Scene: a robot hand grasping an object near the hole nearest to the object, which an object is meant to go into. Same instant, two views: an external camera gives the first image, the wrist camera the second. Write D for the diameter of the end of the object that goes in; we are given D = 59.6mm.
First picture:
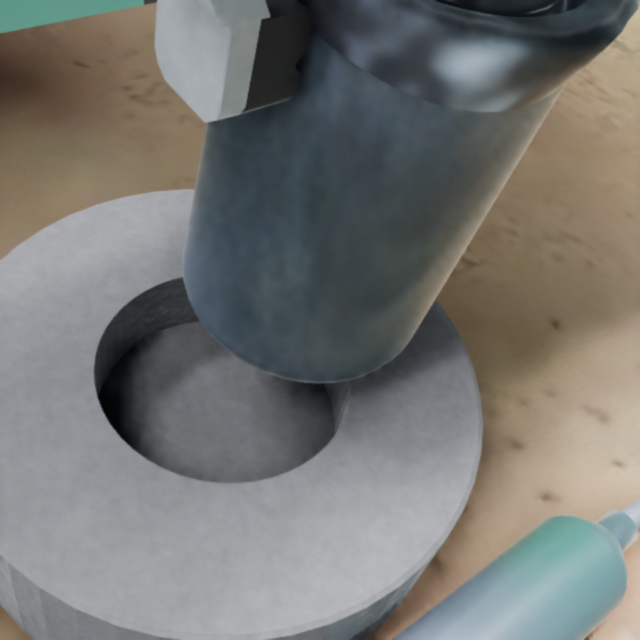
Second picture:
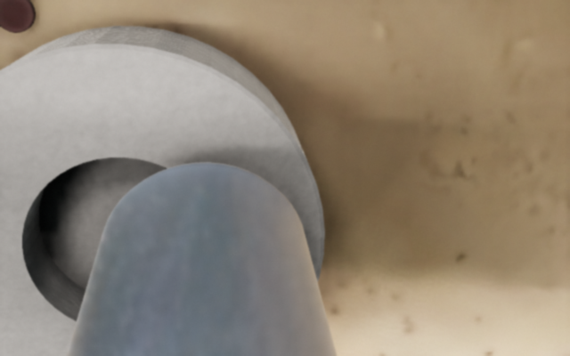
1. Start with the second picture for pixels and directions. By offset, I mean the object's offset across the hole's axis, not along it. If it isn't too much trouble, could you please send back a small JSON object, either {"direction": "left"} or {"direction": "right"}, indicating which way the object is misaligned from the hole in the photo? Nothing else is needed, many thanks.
{"direction": "right"}
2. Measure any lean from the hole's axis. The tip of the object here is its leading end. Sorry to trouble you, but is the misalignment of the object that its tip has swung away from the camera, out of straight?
No
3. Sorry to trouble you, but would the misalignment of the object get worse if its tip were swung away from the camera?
No
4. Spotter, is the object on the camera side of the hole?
Yes
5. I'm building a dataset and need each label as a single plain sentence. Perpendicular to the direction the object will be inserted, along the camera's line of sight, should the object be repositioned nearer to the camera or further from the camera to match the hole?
It should be repositioned further from the camera.
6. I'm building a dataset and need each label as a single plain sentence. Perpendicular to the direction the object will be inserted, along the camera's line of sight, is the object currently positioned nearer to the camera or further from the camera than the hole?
It is positioned nearer to the camera.
